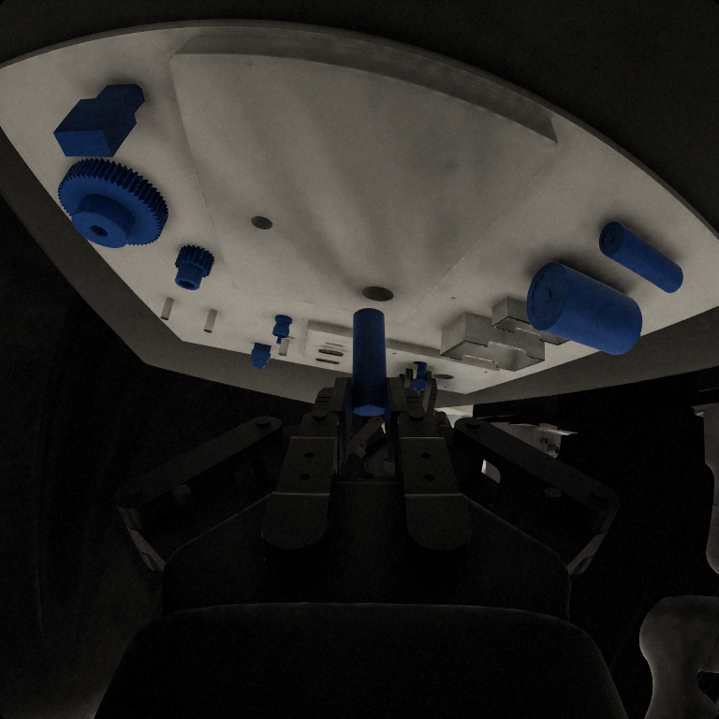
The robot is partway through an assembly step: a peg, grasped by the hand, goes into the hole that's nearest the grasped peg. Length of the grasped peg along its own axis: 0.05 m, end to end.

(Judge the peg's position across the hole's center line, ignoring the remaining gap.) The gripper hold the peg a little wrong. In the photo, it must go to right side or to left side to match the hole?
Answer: Right side

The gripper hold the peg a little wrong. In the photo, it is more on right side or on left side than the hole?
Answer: Left side

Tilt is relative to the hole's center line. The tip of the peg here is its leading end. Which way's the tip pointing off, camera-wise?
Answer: Away from the camera.

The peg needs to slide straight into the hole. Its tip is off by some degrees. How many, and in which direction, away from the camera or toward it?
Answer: 10 degrees, away from the camera.

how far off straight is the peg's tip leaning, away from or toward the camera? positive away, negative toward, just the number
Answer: +10°

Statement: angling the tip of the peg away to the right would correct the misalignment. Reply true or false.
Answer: true

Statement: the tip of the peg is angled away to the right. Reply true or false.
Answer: false
